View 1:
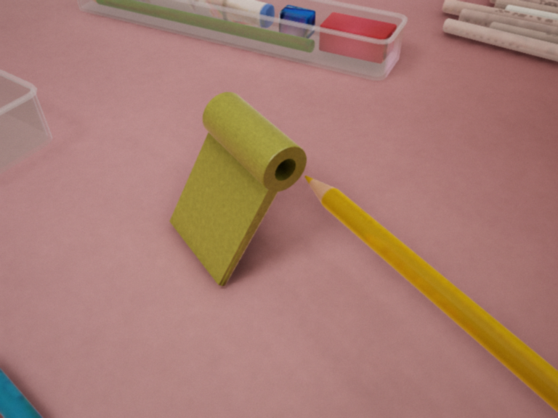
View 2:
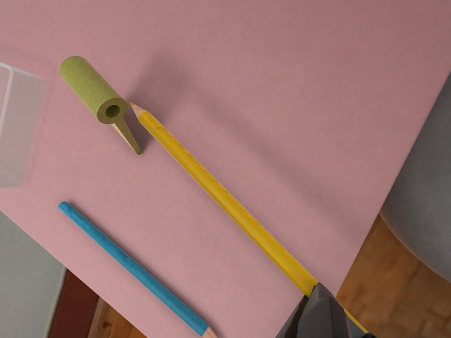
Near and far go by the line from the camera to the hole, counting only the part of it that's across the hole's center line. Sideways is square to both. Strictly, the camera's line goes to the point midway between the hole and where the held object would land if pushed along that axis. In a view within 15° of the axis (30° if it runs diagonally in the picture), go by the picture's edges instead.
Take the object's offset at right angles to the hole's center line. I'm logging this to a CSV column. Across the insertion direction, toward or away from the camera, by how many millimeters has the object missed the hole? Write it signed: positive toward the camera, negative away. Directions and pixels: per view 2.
-2.6

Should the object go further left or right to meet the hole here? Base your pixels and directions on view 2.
left

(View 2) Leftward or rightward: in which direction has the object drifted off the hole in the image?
Rightward

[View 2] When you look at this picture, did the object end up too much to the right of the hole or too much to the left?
right
